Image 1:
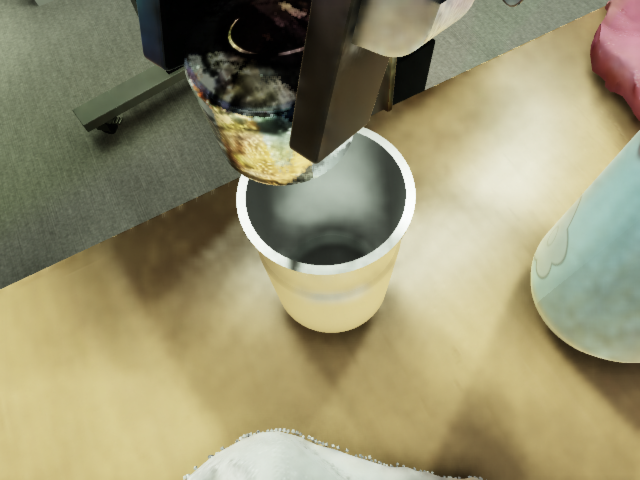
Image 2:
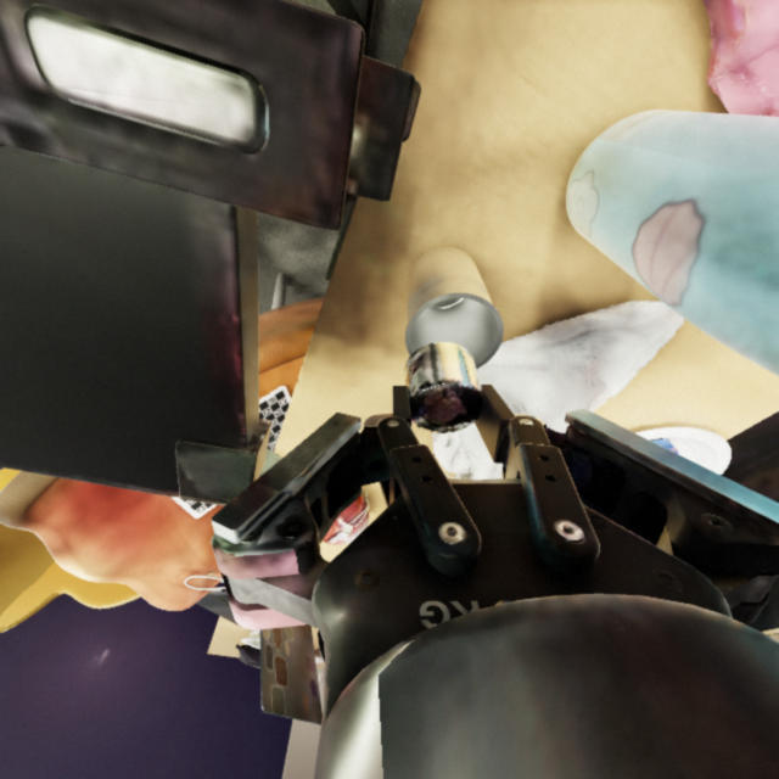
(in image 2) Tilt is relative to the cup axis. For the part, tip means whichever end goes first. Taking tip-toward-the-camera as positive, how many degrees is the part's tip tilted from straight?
3 degrees
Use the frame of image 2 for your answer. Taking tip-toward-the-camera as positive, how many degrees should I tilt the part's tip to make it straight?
-3 degrees
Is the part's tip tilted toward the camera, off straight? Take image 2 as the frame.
Yes.
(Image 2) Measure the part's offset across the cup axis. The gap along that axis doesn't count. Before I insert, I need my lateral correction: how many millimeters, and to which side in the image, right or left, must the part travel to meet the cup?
10 mm, right
